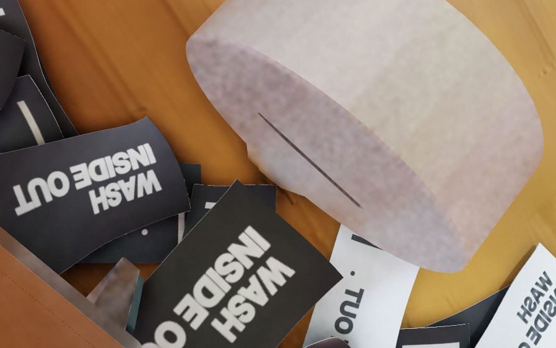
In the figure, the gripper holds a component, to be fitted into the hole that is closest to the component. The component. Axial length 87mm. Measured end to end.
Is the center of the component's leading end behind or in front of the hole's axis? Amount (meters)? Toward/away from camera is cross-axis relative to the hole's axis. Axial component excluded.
in front, 0.0010 m

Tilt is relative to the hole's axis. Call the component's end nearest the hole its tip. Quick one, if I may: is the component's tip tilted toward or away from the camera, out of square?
Toward
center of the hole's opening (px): (311, 162)
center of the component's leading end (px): (291, 226)
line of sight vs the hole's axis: 76 deg
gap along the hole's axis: 0.0176 m
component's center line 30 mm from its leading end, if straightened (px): (219, 313)
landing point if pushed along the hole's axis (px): (331, 178)
